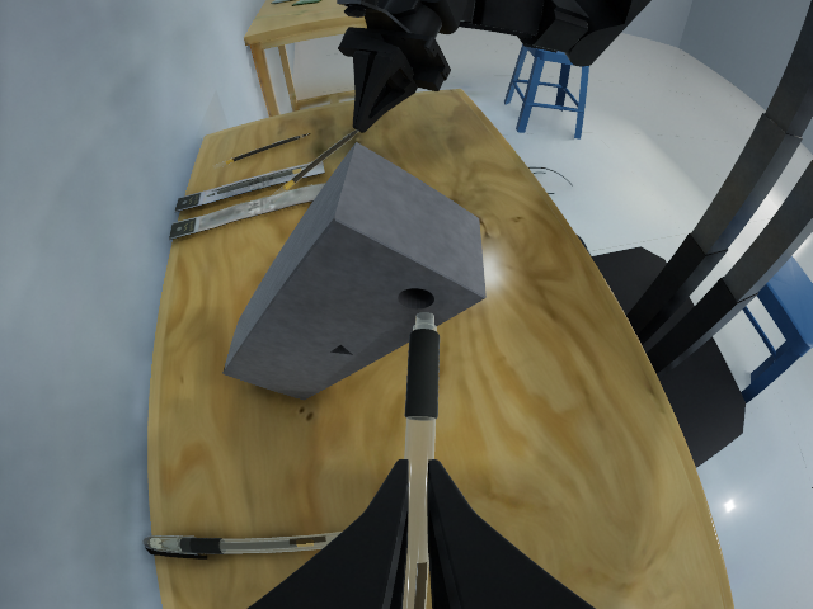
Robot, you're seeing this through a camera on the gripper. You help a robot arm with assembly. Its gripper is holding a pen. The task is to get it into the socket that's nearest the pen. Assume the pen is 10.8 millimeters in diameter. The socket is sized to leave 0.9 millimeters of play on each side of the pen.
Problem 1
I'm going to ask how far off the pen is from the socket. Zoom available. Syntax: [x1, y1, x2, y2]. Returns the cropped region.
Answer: [350, 250, 500, 400]
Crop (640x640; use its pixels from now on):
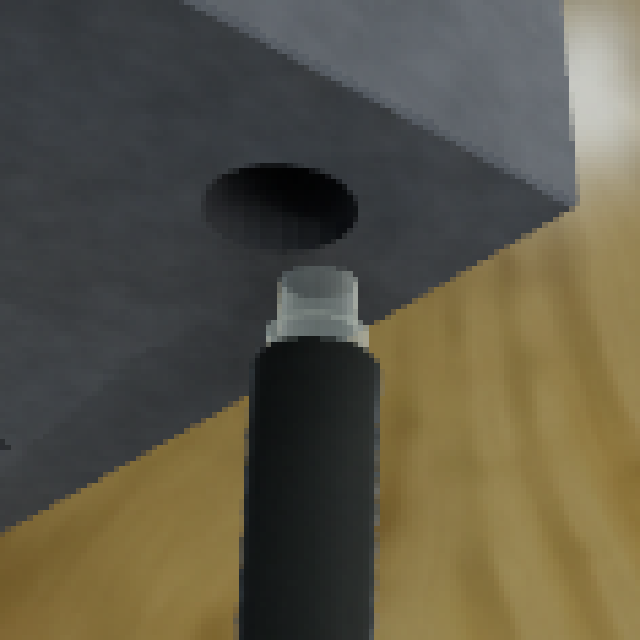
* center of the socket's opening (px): [279, 210]
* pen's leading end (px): [318, 282]
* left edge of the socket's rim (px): [200, 206]
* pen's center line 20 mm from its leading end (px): [310, 510]
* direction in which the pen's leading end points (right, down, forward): [0.05, -0.90, 0.44]
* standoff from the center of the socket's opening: 1.6 mm
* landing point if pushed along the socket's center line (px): [319, 266]
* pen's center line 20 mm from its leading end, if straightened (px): [310, 500]
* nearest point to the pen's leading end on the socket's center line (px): [278, 226]
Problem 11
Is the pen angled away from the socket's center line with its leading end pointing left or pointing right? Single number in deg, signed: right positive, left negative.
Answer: 0
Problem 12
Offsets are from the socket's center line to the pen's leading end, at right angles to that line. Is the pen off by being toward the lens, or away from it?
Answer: Away from the lens, 8.3 mm.
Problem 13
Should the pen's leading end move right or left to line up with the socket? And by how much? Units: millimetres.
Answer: left, 3.5 mm
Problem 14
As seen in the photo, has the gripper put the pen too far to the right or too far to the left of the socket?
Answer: It has put it too far to the right.
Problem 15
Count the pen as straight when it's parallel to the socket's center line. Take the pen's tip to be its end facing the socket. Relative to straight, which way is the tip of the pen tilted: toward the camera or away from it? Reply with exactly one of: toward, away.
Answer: toward
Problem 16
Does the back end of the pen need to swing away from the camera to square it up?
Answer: No
